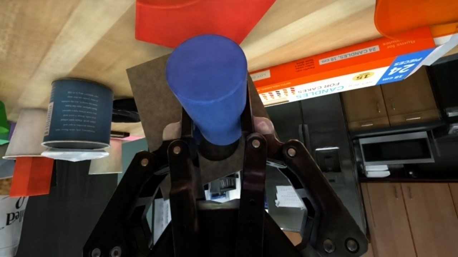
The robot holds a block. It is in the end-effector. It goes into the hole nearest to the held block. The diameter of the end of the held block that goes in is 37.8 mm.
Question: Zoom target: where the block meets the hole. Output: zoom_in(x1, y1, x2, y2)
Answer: zoom_in(160, 30, 320, 190)
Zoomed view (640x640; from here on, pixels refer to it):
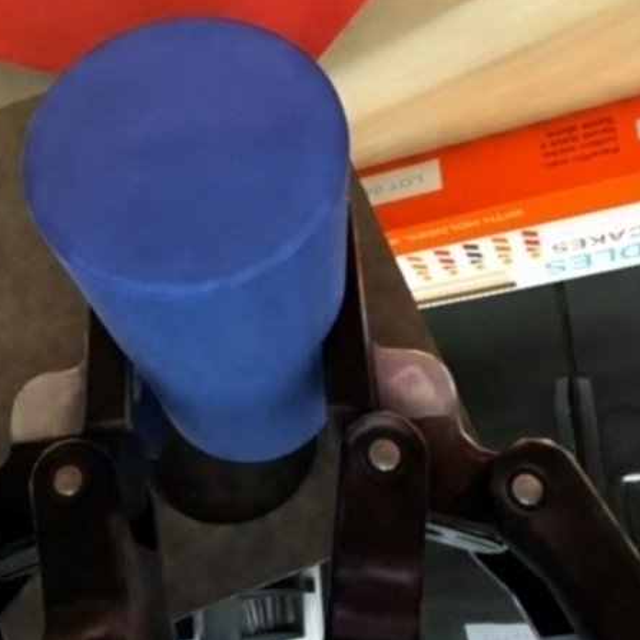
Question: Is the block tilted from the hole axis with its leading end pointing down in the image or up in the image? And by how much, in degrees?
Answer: 6 deg down
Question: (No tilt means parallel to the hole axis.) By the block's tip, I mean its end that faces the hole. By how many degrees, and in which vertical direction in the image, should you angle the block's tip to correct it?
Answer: 6° up
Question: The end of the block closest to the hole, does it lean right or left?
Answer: It leans right.
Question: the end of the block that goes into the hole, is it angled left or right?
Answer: right
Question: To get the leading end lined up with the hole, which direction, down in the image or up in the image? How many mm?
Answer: 10 mm down
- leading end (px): [250, 375]
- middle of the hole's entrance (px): [225, 430]
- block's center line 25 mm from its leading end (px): [236, 327]
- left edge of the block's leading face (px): [160, 377]
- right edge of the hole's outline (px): [318, 429]
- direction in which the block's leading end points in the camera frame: [0.07, 0.32, 0.95]
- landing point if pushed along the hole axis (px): [253, 383]
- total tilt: 6 deg
